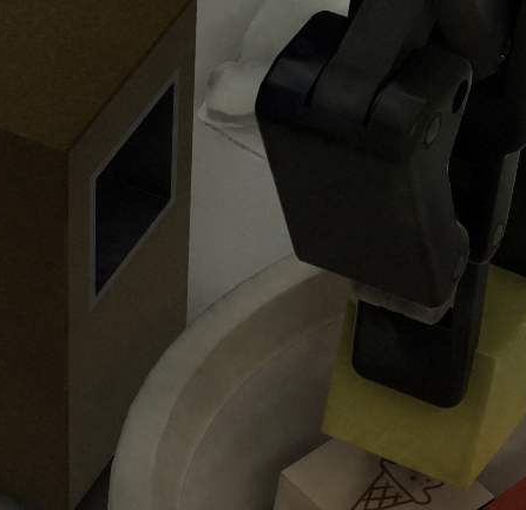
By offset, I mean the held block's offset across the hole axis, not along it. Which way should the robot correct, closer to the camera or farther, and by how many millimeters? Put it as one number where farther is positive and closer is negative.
+10.1 mm
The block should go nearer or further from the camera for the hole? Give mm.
Further, 10.1 mm.
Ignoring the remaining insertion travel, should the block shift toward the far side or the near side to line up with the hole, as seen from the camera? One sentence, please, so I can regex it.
It should shift toward the far side.
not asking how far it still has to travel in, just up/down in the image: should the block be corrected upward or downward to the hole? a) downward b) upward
b
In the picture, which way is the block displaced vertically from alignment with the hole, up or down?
Down
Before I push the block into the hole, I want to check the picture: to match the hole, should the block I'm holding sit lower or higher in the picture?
higher
